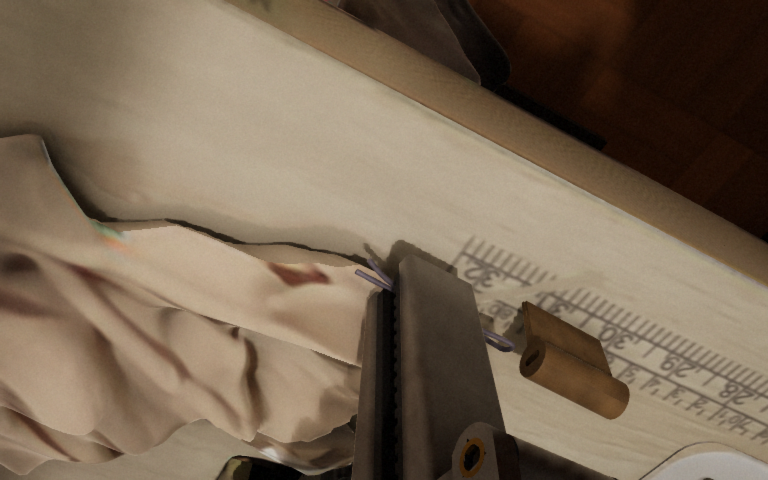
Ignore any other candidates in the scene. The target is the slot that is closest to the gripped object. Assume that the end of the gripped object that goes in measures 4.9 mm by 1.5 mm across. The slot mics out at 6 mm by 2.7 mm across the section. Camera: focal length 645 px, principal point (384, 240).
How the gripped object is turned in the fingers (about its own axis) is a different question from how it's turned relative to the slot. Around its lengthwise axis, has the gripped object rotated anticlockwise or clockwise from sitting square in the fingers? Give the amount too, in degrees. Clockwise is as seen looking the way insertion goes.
clockwise, 6 degrees

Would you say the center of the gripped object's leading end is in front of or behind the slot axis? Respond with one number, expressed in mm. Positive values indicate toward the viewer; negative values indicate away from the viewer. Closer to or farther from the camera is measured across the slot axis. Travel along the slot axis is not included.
-2

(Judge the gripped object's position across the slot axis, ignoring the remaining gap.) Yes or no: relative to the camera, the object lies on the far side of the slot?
Yes

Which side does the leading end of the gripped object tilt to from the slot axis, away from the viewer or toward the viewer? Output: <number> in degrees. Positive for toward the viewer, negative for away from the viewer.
1

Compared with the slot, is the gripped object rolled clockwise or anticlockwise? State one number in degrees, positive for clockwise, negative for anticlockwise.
8

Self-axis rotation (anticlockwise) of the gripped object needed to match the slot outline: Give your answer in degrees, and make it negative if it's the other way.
8
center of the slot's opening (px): (532, 358)
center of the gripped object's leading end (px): (513, 349)
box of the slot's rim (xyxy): [525, 349, 539, 366]
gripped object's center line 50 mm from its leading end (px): (360, 270)
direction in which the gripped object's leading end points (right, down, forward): [0.85, 0.46, 0.24]
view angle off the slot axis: 59 degrees

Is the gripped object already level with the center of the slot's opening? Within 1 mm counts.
no
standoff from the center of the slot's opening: 5 mm
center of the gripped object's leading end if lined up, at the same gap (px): (516, 350)
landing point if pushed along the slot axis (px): (528, 357)
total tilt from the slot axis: 1 degree
